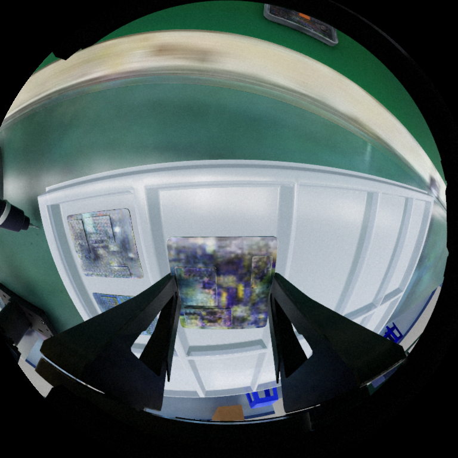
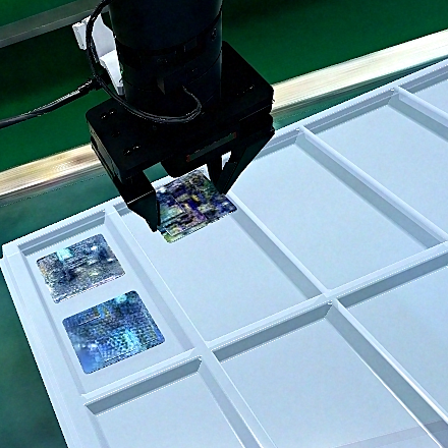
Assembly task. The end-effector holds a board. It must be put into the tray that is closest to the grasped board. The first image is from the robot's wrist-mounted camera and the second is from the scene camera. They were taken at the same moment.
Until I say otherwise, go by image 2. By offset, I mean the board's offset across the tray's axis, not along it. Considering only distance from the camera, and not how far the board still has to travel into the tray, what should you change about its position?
Move it closer to the camera
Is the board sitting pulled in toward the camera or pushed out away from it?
Pushed out away from the camera, 23 mm.
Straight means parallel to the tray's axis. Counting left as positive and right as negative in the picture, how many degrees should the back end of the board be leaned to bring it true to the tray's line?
-6.9°
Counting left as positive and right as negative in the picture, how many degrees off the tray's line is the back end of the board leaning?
6.9°
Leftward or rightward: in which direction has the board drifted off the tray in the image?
Leftward
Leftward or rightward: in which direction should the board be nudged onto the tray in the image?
Rightward
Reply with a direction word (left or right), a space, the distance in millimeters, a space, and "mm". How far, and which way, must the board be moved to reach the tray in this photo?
right 16 mm
